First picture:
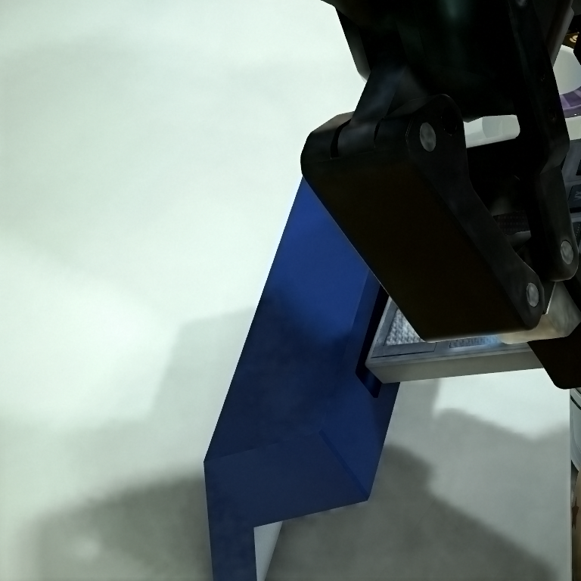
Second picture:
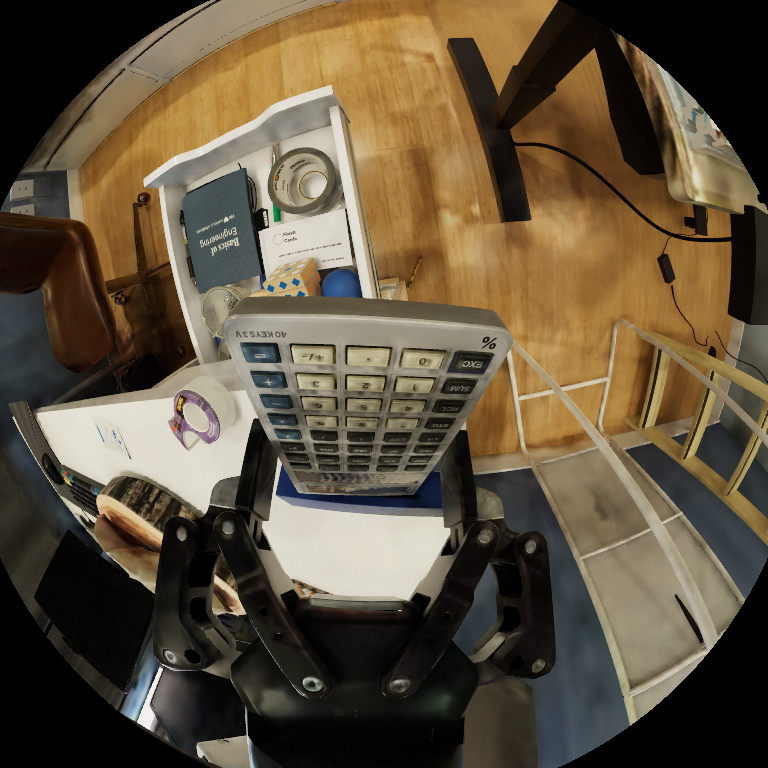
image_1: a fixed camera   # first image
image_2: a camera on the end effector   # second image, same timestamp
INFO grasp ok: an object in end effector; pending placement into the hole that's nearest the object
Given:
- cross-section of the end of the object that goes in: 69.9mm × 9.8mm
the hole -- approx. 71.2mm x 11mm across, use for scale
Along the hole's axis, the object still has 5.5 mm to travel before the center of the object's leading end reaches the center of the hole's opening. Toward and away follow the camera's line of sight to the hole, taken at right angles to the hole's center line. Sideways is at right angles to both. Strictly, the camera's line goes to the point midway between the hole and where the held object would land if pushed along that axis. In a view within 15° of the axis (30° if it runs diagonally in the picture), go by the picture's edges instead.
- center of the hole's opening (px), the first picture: [392, 293]
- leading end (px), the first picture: [409, 271]
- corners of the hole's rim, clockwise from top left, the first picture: [407, 191], [426, 221], [376, 403], [354, 372]
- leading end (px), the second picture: [356, 488]
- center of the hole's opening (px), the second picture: [364, 487]
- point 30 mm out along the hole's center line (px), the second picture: [358, 473]
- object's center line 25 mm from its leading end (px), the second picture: [357, 475]
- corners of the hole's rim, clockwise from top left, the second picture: [311, 474], [422, 481], [421, 498], [308, 490]
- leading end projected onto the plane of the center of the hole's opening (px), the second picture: [357, 490]
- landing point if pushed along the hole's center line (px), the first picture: [391, 276]

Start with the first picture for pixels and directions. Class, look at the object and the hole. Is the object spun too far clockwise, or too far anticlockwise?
anticlockwise

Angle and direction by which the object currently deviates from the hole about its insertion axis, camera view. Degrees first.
6.1° counterclockwise

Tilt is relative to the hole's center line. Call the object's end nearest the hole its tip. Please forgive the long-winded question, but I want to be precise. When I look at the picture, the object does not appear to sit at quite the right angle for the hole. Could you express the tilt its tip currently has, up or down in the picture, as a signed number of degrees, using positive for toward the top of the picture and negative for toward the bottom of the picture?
+7.3°

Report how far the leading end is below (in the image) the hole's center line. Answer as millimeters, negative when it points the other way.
-4

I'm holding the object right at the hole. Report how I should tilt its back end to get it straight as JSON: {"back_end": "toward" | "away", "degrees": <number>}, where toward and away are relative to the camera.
{"back_end": "away", "degrees": 6.0}

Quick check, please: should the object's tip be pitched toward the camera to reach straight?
Yes

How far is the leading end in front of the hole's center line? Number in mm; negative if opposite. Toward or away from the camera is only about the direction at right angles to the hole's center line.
-2

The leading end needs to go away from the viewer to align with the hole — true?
no

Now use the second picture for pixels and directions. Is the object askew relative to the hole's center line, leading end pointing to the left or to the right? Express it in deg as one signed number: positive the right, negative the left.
-9.0

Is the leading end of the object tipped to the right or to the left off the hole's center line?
left

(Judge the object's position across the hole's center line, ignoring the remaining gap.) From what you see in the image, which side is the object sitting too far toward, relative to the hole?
The left

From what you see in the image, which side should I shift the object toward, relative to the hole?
The right
